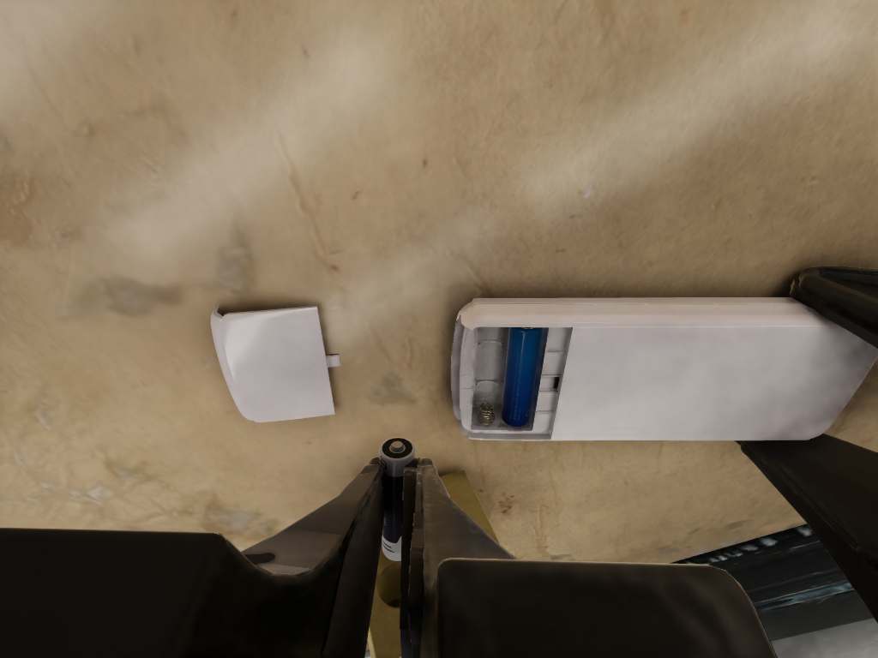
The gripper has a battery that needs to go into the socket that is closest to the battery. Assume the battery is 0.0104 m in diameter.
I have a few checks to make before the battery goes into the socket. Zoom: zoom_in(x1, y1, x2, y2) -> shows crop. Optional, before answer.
zoom_in(310, 460, 500, 650)
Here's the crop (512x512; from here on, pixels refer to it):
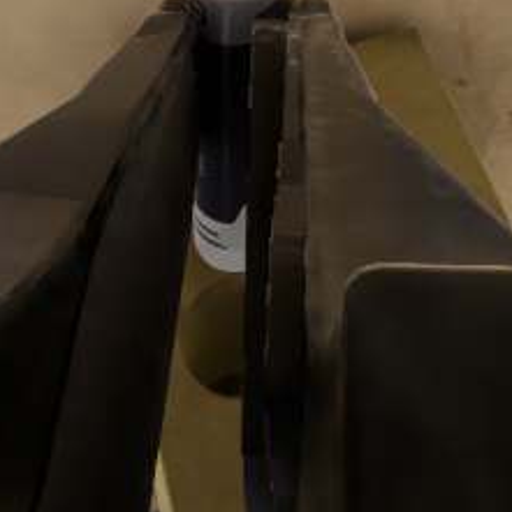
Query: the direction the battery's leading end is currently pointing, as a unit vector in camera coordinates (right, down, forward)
[-0.03, 0.89, 0.45]
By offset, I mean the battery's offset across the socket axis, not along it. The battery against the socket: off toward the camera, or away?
away
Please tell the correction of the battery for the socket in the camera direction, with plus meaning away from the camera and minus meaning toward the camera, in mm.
-2.9 mm
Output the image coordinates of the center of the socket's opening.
[241, 333]
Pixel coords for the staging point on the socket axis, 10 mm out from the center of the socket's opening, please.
[240, 292]
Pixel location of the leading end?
[237, 237]
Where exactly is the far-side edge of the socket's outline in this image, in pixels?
[239, 274]
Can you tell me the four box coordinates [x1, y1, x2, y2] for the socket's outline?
[179, 274, 301, 397]
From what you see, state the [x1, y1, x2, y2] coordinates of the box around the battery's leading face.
[194, 201, 279, 274]
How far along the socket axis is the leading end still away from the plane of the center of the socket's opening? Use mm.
17.4 mm
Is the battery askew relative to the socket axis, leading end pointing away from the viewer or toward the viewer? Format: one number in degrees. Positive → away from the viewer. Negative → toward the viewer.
-8
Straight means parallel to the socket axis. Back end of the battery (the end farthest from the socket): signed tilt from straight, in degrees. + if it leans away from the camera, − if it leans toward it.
8°
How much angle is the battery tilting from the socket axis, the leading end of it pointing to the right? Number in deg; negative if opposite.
-1
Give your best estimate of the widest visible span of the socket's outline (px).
126 px
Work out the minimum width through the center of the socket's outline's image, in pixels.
119 px
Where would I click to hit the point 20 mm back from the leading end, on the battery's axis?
[236, 118]
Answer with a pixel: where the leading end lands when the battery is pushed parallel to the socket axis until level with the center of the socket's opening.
[239, 311]
